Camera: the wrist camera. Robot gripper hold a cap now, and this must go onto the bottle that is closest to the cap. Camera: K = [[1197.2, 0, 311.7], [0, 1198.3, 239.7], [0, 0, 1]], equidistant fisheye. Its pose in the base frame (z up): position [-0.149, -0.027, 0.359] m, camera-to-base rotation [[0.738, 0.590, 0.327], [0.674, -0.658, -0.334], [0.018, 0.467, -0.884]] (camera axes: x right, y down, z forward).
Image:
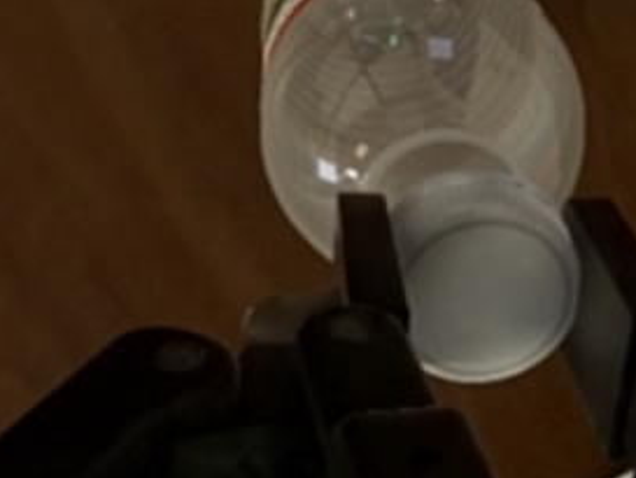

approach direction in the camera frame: [-0.02, -0.47, 0.88]
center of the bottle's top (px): [453, 242]
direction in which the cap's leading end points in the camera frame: [-0.03, -0.45, 0.89]
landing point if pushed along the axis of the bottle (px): [457, 208]
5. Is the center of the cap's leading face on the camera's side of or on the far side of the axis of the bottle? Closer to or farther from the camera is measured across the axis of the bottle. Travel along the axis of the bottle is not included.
camera's side
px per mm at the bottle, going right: 6.3
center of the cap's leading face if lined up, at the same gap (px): [467, 295]
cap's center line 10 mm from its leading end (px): [482, 294]
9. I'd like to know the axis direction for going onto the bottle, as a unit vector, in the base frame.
[0.00, 0.00, -1.00]
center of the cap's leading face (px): [471, 260]
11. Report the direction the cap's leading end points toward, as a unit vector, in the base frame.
[0.01, -0.02, -1.00]
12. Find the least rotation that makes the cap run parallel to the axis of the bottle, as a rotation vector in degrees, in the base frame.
[1, 1, 0]
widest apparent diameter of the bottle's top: 156 px
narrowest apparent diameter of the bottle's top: 136 px
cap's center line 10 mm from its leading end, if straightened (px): [481, 295]
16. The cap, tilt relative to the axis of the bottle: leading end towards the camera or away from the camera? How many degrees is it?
1.2° away
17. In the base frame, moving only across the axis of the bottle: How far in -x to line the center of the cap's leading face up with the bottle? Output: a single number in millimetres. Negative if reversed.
-3.7
